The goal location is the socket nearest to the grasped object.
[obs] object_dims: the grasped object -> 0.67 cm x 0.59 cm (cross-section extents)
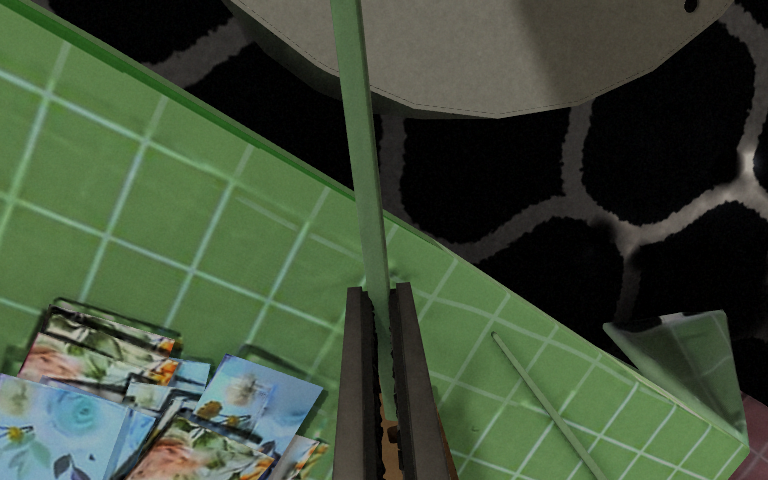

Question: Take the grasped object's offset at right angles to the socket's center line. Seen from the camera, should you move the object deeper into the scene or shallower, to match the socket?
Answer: Deeper

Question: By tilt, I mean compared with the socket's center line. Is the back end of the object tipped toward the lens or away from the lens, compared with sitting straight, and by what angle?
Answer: Away from the lens, 2°

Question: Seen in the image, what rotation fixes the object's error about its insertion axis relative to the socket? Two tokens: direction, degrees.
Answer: anticlockwise 20

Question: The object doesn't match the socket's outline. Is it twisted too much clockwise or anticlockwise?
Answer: clockwise

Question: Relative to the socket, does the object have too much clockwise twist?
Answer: Yes.

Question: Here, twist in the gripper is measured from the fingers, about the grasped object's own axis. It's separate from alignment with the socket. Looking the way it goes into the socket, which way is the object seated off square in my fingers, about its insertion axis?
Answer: Clockwise

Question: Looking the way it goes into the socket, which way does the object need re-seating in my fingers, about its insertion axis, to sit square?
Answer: Counterclockwise

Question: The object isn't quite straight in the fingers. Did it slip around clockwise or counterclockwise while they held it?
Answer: It slipped around clockwise, 12 degrees.
